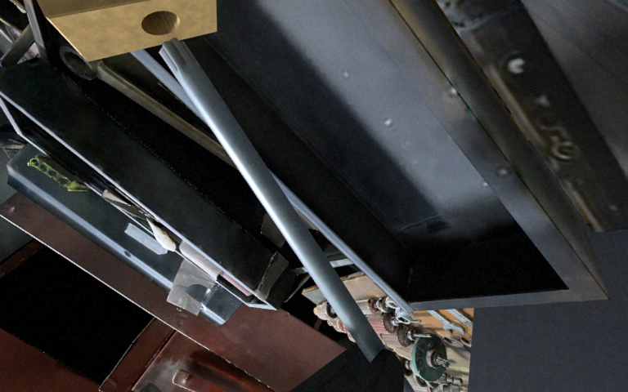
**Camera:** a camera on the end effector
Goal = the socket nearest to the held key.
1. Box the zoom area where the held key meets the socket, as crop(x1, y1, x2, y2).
crop(80, 0, 260, 180)
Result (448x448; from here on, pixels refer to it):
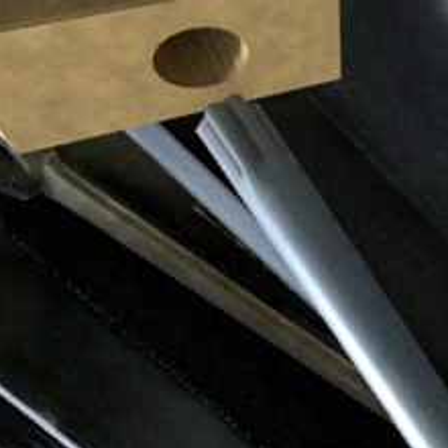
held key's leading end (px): (225, 112)
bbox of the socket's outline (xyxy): [152, 26, 247, 88]
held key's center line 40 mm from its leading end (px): (403, 380)
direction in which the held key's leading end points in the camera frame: [-0.53, -0.83, -0.16]
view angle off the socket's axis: 58°
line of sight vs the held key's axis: 62°
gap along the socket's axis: 8 mm
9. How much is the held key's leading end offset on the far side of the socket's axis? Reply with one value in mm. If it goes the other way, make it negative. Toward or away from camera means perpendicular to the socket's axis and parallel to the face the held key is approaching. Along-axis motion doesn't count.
-2
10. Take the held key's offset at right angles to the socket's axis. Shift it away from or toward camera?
Away
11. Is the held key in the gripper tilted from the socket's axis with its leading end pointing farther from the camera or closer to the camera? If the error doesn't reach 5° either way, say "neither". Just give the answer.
neither
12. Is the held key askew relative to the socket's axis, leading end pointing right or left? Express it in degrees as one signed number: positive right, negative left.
-9
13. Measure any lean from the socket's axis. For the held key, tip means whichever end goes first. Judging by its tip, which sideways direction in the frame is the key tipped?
Left
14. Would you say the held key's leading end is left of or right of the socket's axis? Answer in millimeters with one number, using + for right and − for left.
0
